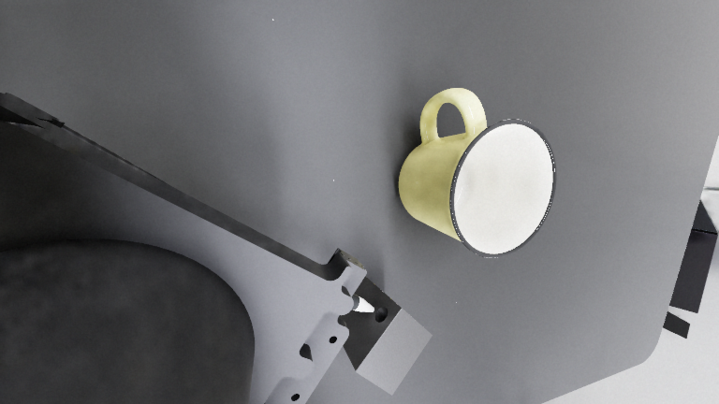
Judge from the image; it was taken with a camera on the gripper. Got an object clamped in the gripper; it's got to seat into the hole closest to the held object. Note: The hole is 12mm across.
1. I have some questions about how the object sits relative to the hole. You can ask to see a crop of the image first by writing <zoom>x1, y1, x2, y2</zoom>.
<zoom>320, 260, 420, 360</zoom>
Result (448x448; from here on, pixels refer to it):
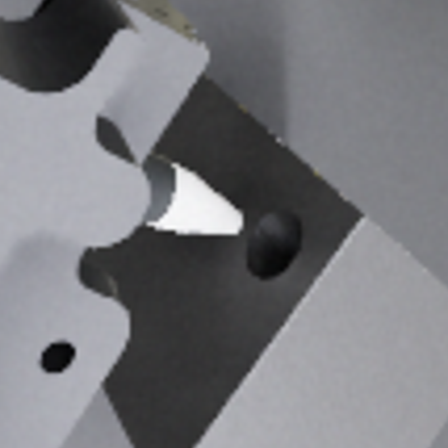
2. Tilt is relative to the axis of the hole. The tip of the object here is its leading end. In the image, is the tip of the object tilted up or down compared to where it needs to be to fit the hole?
up
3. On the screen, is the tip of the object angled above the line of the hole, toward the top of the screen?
Yes
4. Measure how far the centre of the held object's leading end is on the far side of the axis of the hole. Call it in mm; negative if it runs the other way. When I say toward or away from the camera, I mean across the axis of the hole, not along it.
9.4
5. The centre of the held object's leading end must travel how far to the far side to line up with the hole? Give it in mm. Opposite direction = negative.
-9.4
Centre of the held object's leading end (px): x=235, y=223
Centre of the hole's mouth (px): x=274, y=243
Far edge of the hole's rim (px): x=255, y=228
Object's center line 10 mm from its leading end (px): x=193, y=206
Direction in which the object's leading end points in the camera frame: [0.75, 0.50, 0.44]
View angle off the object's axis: 49°
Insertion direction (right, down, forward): [0.65, 0.68, 0.34]
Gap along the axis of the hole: 1.4 mm
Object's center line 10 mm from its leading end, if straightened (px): x=198, y=193
